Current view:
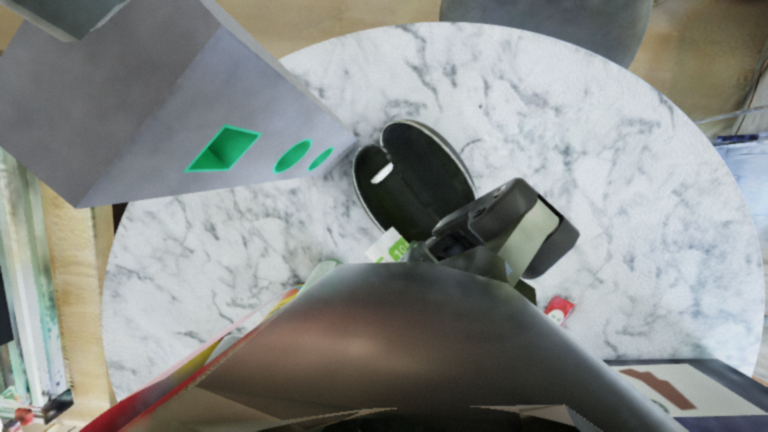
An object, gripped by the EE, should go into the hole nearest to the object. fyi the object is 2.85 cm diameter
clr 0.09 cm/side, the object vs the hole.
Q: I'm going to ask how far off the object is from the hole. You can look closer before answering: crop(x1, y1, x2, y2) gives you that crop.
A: crop(230, 120, 450, 340)
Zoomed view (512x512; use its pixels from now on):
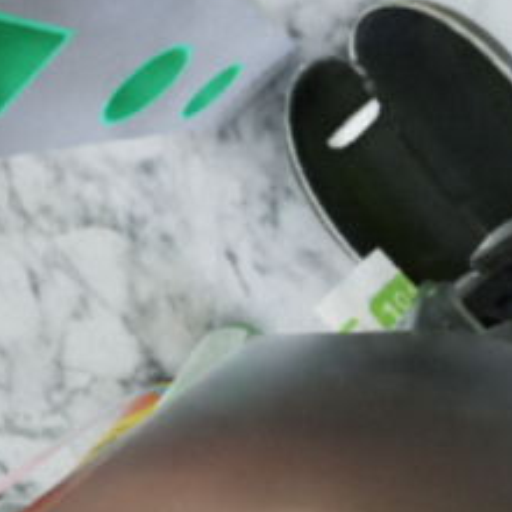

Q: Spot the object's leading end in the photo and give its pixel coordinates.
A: (345, 278)

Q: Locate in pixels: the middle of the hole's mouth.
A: (147, 85)

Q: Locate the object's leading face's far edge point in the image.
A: (346, 279)

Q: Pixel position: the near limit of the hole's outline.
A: (134, 73)

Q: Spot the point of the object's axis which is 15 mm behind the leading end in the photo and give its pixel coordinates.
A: (378, 313)

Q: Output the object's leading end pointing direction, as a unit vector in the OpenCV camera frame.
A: [-0.69, -0.72, 0.08]

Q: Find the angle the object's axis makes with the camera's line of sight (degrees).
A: 89

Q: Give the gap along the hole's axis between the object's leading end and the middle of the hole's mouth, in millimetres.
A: 82.8

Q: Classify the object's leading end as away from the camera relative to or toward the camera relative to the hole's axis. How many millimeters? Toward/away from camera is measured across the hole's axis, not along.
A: Hard to tell from this view: probably between 4.0 mm toward and 6.0 mm away. I'd look again from closer, or from another side.

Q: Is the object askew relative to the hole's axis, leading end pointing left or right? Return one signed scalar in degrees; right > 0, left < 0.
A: 1

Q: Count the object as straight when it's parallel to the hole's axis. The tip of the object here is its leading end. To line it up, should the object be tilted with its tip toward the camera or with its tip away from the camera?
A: Tilt it 13° with its tip toward the camera.
